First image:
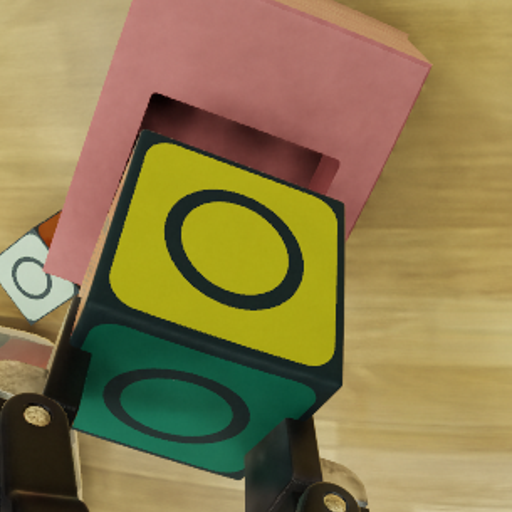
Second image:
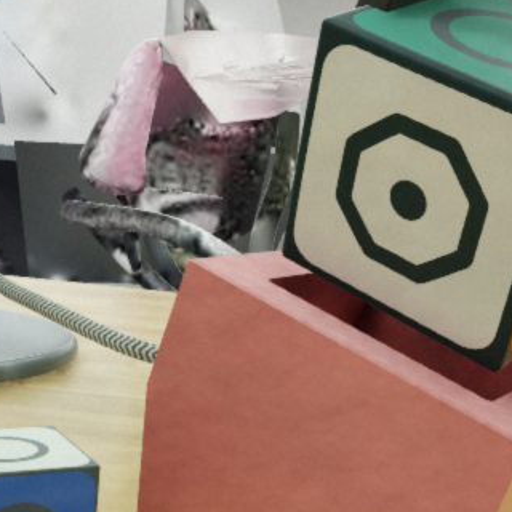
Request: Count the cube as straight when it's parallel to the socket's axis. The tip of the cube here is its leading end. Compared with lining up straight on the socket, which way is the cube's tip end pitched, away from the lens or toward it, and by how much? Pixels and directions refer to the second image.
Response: Away from the lens, 17°
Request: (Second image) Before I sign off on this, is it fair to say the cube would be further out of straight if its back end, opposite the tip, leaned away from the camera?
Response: No
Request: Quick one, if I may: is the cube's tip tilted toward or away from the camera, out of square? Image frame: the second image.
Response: Away
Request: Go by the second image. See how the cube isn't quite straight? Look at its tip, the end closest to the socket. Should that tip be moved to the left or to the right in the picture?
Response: Left
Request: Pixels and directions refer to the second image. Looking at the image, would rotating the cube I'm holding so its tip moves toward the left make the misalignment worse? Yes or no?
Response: No
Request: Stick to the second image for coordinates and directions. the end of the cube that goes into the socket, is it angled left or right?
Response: right
